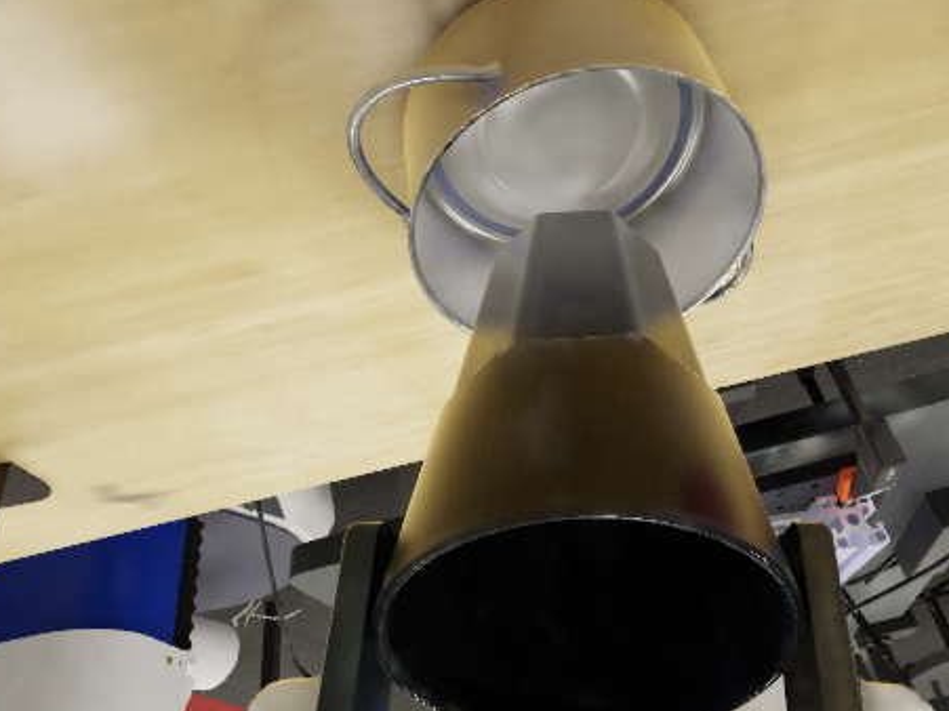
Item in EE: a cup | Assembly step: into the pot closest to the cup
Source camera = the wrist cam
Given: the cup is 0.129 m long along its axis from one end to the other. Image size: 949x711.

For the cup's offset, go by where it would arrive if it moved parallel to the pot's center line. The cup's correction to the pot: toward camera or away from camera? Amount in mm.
Toward camera, 5.1 mm.
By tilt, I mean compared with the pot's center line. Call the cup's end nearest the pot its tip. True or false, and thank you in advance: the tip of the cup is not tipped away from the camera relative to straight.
False
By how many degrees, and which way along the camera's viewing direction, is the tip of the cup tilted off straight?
18° away from the camera
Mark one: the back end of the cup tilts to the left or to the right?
left
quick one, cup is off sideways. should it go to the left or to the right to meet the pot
to the right
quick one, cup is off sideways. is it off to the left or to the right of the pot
to the left
